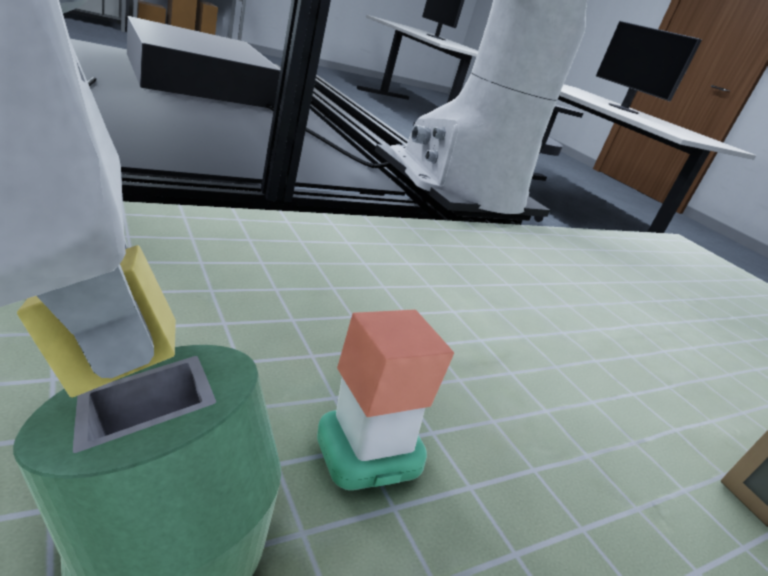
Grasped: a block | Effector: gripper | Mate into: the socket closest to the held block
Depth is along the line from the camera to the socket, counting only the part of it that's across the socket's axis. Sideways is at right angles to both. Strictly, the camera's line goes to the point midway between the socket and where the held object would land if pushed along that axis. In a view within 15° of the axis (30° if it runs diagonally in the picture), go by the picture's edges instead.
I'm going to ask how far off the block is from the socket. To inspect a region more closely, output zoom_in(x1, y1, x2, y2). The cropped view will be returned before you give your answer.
zoom_in(30, 240, 280, 490)
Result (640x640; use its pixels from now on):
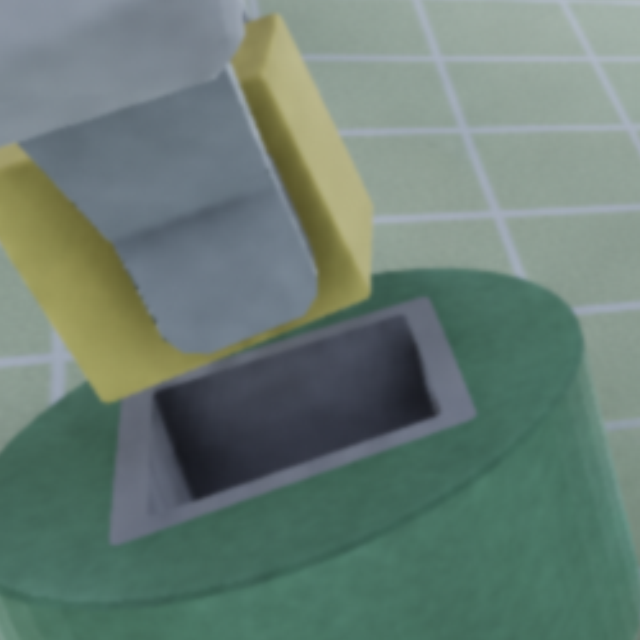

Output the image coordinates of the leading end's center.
[252, 297]

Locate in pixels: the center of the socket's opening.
[291, 403]

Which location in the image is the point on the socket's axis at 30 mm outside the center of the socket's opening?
[224, 207]

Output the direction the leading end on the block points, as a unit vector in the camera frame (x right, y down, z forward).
[0.27, 0.88, 0.40]

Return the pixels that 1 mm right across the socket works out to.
8.1

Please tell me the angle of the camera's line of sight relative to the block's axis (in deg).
70°

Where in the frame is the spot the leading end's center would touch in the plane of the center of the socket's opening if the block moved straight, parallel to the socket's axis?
[279, 375]

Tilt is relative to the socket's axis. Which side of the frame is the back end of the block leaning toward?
Left

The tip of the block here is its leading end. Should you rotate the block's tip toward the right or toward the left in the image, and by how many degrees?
Toward the left, 9°

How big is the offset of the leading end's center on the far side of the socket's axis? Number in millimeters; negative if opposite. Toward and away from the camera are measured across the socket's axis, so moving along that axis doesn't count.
9.8

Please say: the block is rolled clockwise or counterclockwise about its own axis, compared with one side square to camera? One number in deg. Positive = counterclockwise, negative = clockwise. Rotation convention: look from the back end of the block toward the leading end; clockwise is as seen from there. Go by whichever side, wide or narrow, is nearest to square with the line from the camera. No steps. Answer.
-15

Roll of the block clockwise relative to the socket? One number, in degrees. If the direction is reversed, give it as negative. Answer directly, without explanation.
7

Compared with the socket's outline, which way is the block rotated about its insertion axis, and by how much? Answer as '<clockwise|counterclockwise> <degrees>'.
clockwise 7
